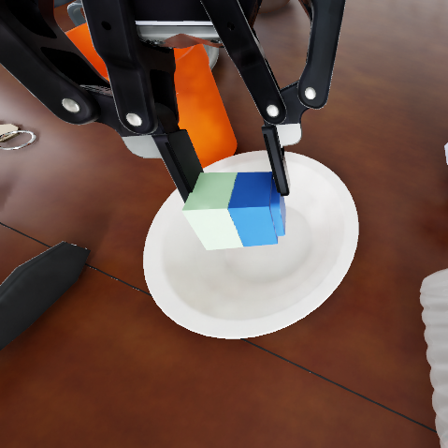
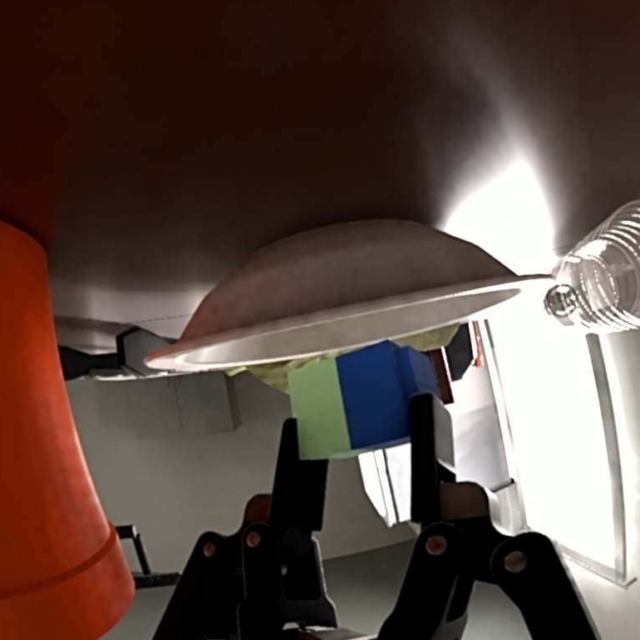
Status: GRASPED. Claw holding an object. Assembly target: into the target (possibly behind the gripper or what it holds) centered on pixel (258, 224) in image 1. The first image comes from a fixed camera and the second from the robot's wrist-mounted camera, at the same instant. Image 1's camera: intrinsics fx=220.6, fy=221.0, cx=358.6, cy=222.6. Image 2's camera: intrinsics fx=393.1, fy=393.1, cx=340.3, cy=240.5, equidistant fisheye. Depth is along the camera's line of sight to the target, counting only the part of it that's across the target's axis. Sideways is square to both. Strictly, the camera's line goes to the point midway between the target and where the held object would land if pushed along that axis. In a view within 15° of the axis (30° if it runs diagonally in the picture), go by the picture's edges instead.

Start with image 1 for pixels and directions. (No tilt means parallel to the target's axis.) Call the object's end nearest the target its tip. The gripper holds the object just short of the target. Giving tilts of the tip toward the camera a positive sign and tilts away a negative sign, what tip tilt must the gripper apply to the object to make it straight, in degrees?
-10°

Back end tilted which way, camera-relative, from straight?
Away from the camera.

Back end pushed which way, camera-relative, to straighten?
Toward the camera.

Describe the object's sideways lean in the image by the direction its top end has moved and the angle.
Right, 14°

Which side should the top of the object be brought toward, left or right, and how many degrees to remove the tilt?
Left, 14°

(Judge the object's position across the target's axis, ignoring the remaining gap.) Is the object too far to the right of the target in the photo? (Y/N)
N

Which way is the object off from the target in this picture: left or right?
left

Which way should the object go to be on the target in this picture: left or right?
right

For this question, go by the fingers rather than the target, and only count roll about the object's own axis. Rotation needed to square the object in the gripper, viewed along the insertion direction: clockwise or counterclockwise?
Counterclockwise

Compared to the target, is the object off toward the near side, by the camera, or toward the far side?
Toward the near side, 3 mm.
